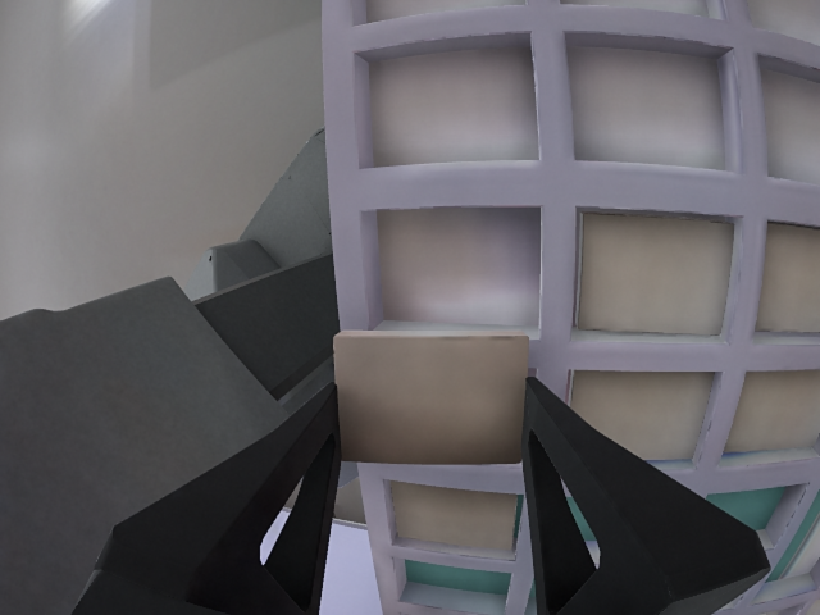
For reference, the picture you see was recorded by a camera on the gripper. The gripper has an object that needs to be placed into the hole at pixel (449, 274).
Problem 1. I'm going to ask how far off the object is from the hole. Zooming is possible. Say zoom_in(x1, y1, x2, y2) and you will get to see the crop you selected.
zoom_in(220, 40, 680, 500)
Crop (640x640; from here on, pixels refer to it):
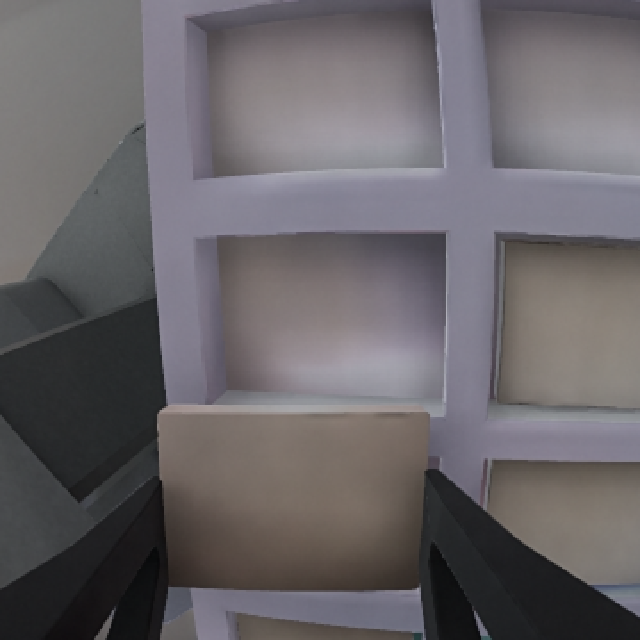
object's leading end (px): [293, 491]
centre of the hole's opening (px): [319, 326]
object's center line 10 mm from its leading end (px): [292, 507]
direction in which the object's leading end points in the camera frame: [0.08, -0.10, 0.99]
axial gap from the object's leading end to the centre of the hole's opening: 18 mm
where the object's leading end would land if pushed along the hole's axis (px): [310, 457]

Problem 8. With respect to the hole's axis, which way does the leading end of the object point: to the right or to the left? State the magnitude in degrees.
left, 12 deg

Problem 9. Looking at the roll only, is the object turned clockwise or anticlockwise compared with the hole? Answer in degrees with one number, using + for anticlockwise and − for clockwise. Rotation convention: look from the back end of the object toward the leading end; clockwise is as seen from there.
-1

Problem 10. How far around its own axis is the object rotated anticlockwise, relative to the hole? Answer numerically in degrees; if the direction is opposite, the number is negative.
-1

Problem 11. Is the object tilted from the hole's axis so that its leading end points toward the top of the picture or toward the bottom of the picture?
down

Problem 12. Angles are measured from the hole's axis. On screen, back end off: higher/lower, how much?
Higher, 11°

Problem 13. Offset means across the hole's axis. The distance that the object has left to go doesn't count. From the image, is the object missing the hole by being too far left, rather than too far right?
Yes

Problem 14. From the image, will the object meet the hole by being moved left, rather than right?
No

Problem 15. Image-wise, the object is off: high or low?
Low
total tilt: 16 deg
